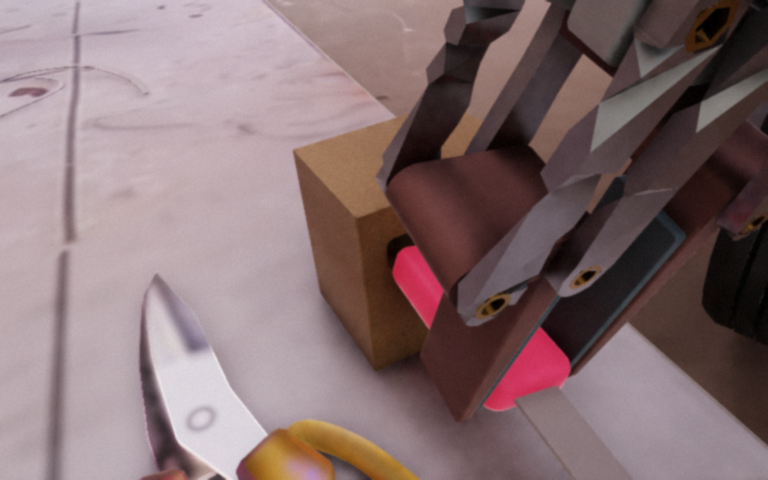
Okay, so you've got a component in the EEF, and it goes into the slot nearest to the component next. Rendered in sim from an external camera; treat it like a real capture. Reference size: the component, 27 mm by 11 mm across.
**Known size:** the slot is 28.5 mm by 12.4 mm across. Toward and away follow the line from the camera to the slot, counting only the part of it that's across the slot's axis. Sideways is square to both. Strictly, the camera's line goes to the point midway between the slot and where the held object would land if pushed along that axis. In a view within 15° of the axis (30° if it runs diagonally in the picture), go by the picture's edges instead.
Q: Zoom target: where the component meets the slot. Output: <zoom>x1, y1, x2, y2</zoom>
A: <zoom>240, 110, 610, 480</zoom>
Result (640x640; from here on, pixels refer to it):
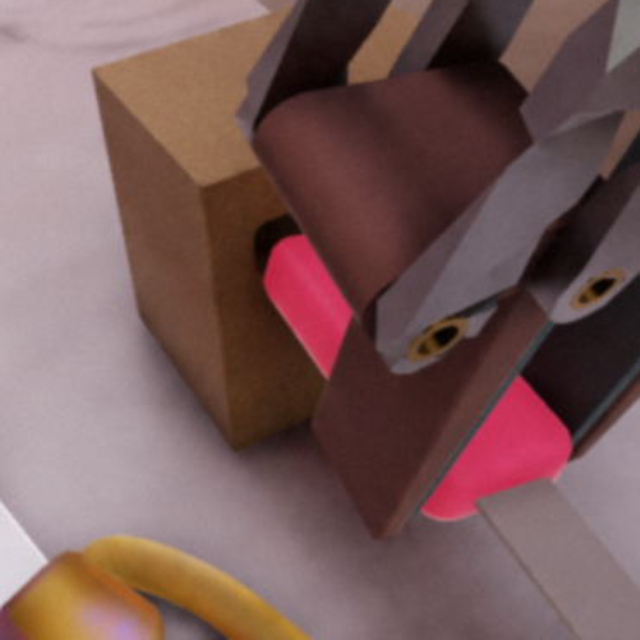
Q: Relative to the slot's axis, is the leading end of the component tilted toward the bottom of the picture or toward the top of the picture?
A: Up
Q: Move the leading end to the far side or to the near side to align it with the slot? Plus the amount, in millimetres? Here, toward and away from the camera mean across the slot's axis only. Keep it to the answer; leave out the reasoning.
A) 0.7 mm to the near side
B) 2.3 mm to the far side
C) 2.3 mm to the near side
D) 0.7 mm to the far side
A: C
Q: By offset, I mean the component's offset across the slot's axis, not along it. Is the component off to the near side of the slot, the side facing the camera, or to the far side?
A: far
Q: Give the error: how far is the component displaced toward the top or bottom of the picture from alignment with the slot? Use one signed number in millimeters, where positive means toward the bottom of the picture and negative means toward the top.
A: +3.0 mm
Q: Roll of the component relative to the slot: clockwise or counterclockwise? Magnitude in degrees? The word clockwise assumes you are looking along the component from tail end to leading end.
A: 15° clockwise
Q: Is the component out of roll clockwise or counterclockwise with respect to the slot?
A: Clockwise
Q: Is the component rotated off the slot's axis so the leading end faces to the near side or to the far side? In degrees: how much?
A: 4° to the near side
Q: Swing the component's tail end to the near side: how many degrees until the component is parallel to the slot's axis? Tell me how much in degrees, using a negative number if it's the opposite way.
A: +4
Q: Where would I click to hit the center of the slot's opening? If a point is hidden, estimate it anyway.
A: (321, 227)
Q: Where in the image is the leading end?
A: (320, 248)
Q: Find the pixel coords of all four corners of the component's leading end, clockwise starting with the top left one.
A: (270, 235), (380, 220), (365, 261), (258, 278)
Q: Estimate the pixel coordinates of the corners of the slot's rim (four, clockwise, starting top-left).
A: (252, 227), (385, 175), (384, 227), (257, 280)
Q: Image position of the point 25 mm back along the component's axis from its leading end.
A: (392, 339)
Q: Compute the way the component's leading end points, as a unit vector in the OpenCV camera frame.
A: [-0.44, -0.60, 0.67]
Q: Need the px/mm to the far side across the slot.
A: 3.7
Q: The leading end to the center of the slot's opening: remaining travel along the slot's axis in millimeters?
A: 1.4 mm
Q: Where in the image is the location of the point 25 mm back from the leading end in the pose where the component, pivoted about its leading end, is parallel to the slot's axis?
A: (398, 325)
